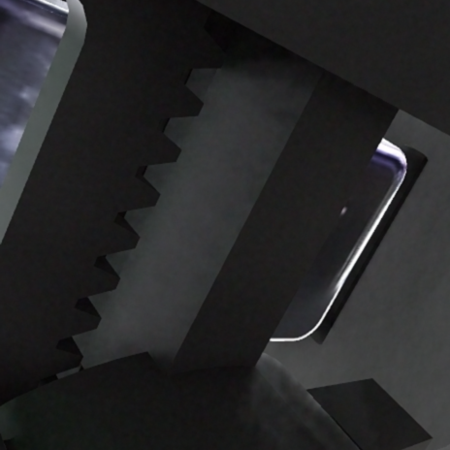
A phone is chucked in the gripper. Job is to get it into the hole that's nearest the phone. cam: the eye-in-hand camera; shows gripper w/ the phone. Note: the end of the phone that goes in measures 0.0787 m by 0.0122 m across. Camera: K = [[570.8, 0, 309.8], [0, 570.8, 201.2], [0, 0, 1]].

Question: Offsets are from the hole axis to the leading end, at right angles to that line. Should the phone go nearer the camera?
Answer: Yes

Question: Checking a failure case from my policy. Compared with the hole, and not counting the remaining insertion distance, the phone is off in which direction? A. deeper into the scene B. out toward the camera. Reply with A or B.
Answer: A

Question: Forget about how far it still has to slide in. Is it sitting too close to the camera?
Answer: No
